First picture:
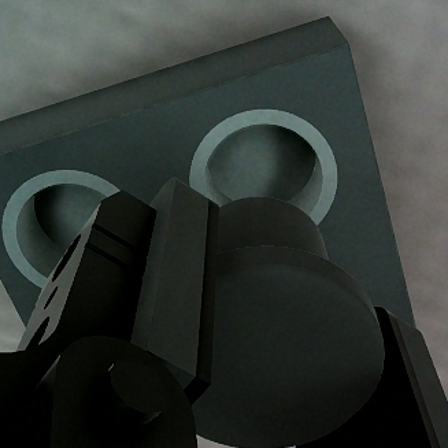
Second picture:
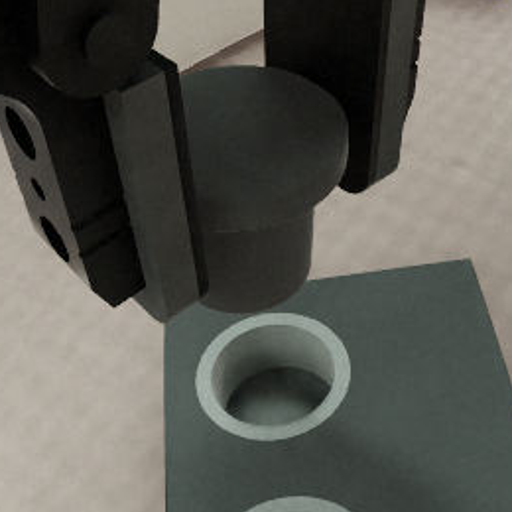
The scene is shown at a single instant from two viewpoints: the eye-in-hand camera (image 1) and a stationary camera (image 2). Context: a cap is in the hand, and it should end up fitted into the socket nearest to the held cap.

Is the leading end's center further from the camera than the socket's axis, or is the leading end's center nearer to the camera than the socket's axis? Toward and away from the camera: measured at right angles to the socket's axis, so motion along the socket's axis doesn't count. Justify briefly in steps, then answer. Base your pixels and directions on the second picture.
The second picture: leading end at (243, 265), socket at (272, 372)
The first picture: leading end at (257, 252), socket at (263, 181)
Let g be the gap along the axis, d the offset away from the second picture's camera, and s the offset to the right in the second picture
s ≈ -1.0 mm
In the second picture it looks 17.3 mm out along the axis: 0.59 g + 0.81 d = 17.3
In the first picture it looks -2.0 mm across the axis (right is positive): 0.96 d + 0.3 s = -2.0
Solving: g = 31.8 mm, d = -1.8 mm
Answer: nearer

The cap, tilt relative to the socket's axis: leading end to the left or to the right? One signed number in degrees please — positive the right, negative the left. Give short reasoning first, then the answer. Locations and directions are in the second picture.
Leading end at (243, 265)
20 mm back along its center line: (235, 167)
If it were straight, that would be at (221, 167)
The difference has a component of 13.7 px to the right
At about 7.27 px/mm, that's 13.7 / 7.27 = 1.9 mm
Its back end leans asin(1.9 / 20) = 5° that way, so its leading end points to the left
Answer: -5

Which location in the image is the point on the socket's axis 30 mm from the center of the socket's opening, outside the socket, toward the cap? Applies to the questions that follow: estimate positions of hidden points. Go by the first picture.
(269, 249)

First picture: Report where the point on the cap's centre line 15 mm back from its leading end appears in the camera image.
(260, 309)

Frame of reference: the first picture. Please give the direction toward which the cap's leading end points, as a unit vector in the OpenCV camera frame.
[0.00, -0.53, 0.85]

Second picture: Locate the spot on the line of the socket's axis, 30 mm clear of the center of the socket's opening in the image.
(249, 263)

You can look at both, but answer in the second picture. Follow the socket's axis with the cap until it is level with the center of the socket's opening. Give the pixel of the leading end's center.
(268, 381)

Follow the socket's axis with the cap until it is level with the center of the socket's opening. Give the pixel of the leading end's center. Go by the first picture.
(253, 180)
